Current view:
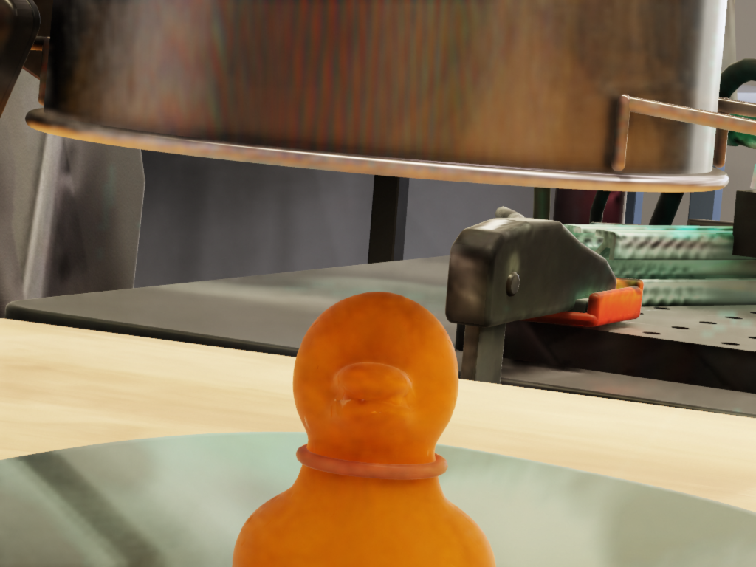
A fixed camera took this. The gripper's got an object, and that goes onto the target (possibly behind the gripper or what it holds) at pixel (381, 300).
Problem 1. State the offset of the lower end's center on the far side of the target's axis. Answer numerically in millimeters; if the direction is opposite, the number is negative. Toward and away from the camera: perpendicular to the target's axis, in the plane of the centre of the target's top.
-6.6
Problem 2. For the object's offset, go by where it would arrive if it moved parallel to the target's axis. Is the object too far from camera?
No
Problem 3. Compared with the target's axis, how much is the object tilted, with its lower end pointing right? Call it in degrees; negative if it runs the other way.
0
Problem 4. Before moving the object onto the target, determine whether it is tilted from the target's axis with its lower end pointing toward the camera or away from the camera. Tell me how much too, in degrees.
0°
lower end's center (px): (376, 156)
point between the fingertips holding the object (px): (96, 85)
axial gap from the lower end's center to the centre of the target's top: 20.5 mm
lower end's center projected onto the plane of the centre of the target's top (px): (364, 303)
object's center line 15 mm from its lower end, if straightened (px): (384, 47)
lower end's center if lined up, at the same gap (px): (393, 155)
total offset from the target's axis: 7.0 mm
